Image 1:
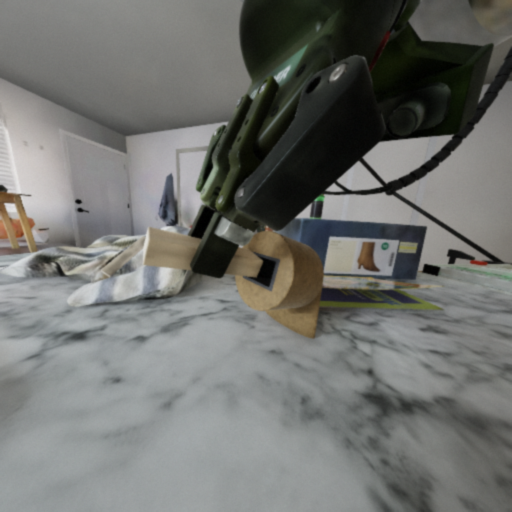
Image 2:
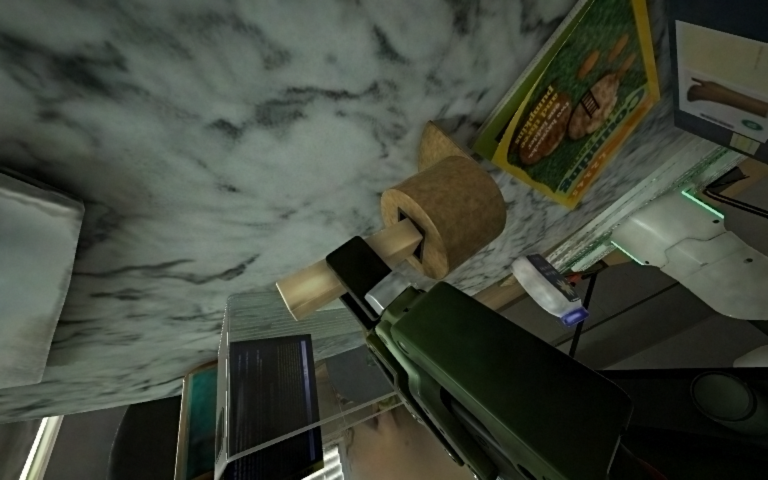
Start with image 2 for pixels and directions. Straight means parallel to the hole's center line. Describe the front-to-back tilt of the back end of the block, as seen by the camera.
Leaning toward the camera

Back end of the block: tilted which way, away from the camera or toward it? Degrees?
Toward the camera, 6°

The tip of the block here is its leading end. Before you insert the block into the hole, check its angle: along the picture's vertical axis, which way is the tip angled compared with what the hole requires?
Down

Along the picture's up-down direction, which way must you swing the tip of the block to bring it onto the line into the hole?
Upward

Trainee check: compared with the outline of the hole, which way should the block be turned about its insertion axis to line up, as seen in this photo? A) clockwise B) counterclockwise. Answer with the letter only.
B

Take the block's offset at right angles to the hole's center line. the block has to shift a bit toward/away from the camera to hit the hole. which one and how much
away, 7.2 mm

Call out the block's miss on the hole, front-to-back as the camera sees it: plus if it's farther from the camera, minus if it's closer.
-7.2 mm

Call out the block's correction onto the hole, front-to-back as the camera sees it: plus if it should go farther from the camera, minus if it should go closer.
+7.2 mm
